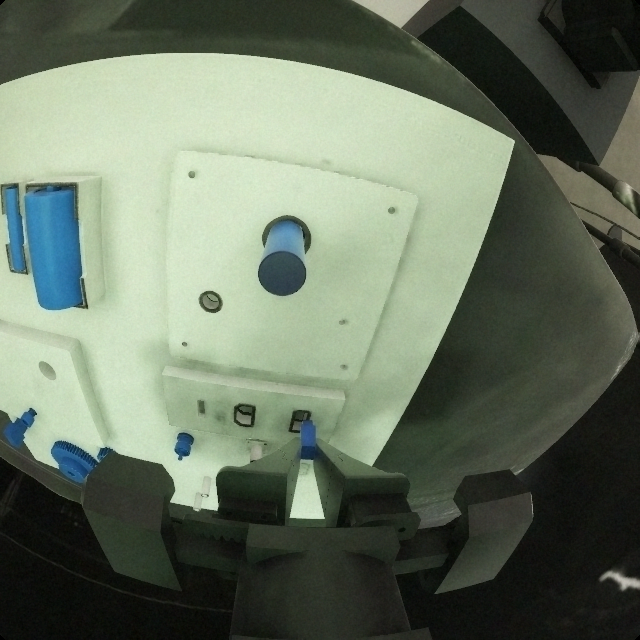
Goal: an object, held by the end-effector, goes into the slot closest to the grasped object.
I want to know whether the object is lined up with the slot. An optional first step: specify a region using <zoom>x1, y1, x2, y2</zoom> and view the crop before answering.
<zoom>260, 390, 360, 490</zoom>
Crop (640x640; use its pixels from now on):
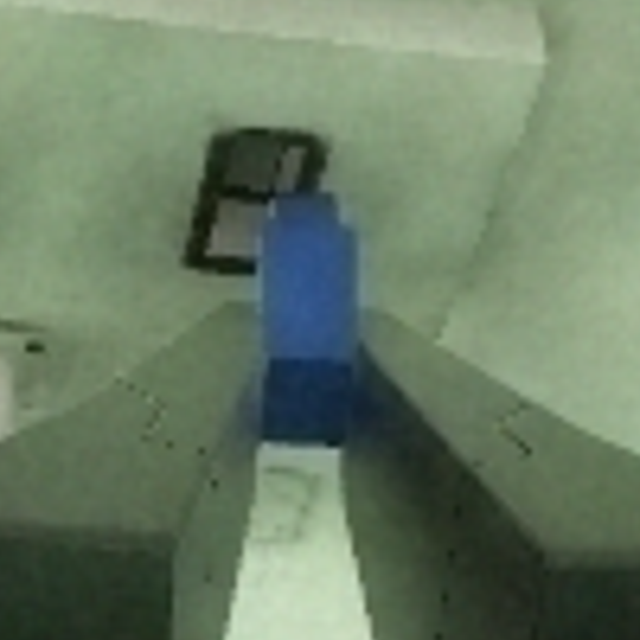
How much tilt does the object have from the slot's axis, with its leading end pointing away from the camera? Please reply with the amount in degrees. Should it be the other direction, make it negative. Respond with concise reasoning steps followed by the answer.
If it were straight, the object would be seen about 52° from end-on
It's seen about 28° from end-on
Its back end leans 52 - 28 = 24° towards the camera, so its leading end points away from the camera
Answer: 24
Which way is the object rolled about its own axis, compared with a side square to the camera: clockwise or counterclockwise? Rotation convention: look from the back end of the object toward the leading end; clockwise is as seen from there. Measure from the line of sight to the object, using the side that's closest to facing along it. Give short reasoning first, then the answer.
Across its leading end, its midline runs from (268, 267) to (328, 271)
Square to the camera, that would run from (268, 271) to (328, 268)
So it's rolled about 7° clockwise
Answer: clockwise
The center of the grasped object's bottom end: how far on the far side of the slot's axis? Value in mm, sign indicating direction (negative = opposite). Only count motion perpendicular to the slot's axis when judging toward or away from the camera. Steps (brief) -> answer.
Leading end at (298, 269), slot at (254, 205)
Gap along the axis ≈ 4.5 mm
Pushed straight in, it lands at (296, 236)
Its miss has a component of 33.1 px away from the camera
Scale that way ≈ 6.01 px/mm
Offset = 33.1 / 6.01 = 5.5 mm
Answer: 5.5
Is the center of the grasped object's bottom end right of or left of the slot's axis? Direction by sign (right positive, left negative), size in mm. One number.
4.2
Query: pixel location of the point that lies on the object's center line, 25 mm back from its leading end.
(305, 394)
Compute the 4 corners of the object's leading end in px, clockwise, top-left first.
(274, 190), (336, 194), (321, 346), (261, 342)
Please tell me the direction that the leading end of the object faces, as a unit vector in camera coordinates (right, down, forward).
[-0.07, -0.13, 0.99]
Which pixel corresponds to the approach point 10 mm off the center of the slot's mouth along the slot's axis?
(257, 279)
